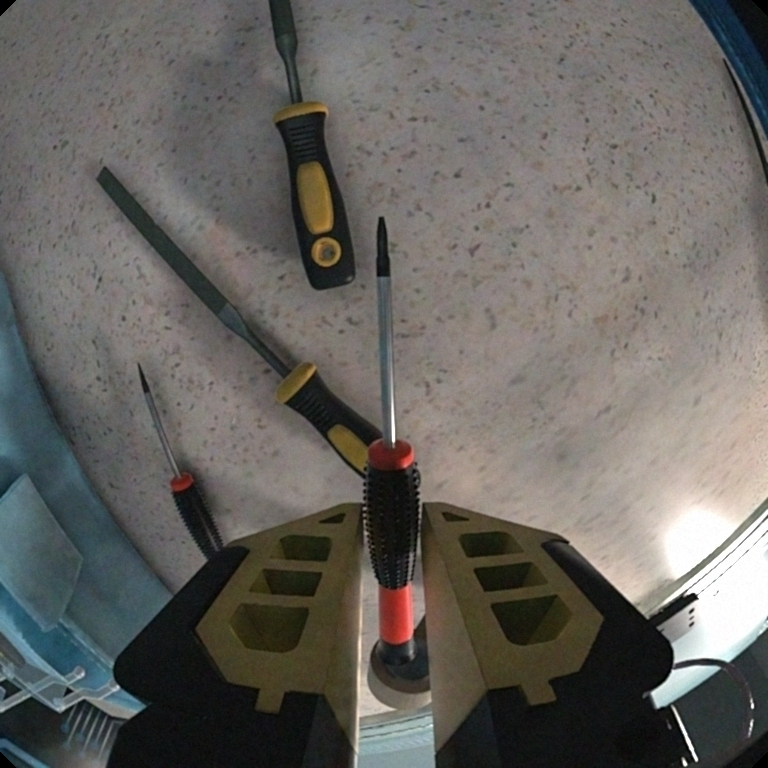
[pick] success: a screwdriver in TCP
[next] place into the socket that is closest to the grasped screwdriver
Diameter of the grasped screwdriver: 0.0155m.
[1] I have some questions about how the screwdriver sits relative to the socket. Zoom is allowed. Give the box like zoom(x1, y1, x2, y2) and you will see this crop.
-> zoom(330, 560, 480, 710)
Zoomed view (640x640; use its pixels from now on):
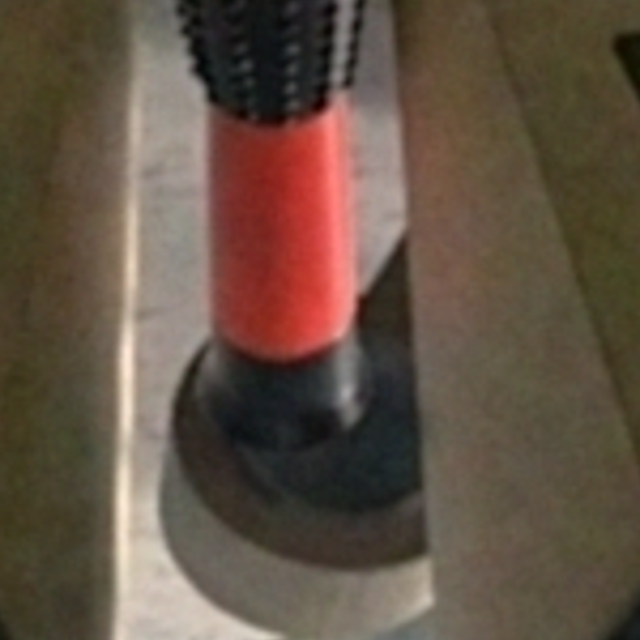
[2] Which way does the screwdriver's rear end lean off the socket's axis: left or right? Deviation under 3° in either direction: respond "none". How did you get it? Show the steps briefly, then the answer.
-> Leading end at (284, 390)
50 mm back along its center line: (273, 63)
If it were straight, that would be at (361, 61)
The difference has a component of 84.0 px left
At about 14.34 px/mm, that's 84.0 / 14.34 = 5.9 mm
Its rear end leans asin(5.9 / 50) = 7° that way, so its leading end points right
=> Left
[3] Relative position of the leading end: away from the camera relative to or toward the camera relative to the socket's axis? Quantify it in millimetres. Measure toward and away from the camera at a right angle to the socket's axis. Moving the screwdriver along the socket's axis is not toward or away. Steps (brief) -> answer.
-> Leading end at (284, 390), socket at (345, 424)
Gap along the axis ≈ 0.8 mm
Pushed straight in, it lands at (283, 394)
Its miss has a component of 15.7 px away from the camera
Scale that way ≈ 8.94 px/mm
Offset = 15.7 / 8.94 = 1.8 mm
=> 1.8 mm away
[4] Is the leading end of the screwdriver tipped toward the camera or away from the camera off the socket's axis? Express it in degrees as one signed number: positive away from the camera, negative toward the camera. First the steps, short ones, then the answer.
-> If it were straight, the screwdriver would be seen about 29° from end-on
It's seen about 28° from end-on
Its rear end leans 29 - 28 = 1° toward the camera, so its leading end points away from the camera
=> 1
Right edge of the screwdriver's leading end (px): (367, 405)
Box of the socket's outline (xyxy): [238, 340, 450, 513]
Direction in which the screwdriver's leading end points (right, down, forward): [0.04, 0.94, 0.34]
